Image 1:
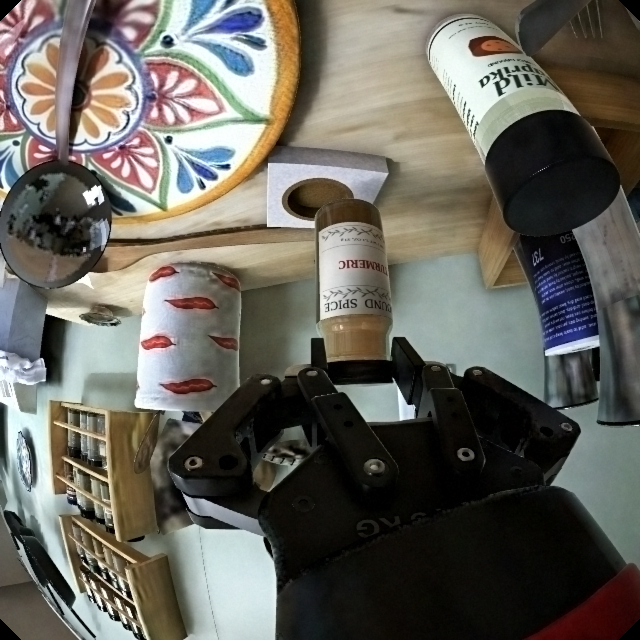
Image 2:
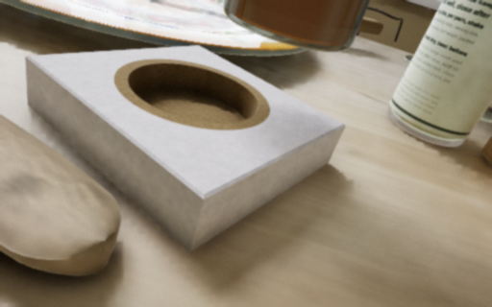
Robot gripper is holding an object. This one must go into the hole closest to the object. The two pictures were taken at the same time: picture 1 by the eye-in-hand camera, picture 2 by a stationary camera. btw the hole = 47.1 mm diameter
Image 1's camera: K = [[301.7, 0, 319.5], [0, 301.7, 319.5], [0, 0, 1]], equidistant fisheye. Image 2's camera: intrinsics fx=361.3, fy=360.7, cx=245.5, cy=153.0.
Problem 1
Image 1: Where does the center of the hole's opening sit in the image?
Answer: (317,201)
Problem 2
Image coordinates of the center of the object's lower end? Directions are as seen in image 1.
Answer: (347,216)
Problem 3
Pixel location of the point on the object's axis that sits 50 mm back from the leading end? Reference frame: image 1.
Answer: (352,283)
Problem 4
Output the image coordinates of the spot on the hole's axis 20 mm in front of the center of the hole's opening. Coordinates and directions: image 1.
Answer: (318,222)
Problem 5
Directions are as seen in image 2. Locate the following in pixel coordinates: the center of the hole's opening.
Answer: (196,89)
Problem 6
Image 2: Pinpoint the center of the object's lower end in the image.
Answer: (286,30)
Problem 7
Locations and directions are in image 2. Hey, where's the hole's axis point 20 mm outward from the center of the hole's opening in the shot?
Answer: (207,35)
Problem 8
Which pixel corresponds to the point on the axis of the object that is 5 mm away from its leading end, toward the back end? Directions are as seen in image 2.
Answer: (290,16)
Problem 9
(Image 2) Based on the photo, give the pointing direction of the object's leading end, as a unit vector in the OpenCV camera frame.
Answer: [-0.24, 0.83, 0.50]
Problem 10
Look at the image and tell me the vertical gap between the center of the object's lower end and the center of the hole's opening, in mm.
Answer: 27.3 mm
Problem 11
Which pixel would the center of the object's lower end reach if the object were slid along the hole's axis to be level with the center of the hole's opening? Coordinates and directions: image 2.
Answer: (263,101)
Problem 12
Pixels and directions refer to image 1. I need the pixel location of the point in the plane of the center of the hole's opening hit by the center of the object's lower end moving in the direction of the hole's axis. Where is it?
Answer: (344,186)
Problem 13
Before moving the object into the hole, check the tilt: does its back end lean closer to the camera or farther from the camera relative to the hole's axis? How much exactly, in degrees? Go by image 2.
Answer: 0°
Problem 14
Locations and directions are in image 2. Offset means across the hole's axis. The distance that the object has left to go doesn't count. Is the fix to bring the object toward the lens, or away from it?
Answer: Toward the lens, 7.0 mm.
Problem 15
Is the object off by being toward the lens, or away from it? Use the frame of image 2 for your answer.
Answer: Away from the lens, 7.0 mm.
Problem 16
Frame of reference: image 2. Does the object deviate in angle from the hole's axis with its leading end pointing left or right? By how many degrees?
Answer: right, 1°
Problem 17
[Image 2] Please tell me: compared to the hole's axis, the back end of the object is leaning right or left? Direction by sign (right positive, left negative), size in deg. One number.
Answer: -1
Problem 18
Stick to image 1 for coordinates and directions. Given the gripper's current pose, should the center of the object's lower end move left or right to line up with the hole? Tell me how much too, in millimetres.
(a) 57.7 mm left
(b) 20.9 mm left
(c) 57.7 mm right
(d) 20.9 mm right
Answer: b
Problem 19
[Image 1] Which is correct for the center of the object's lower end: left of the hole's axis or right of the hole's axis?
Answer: right
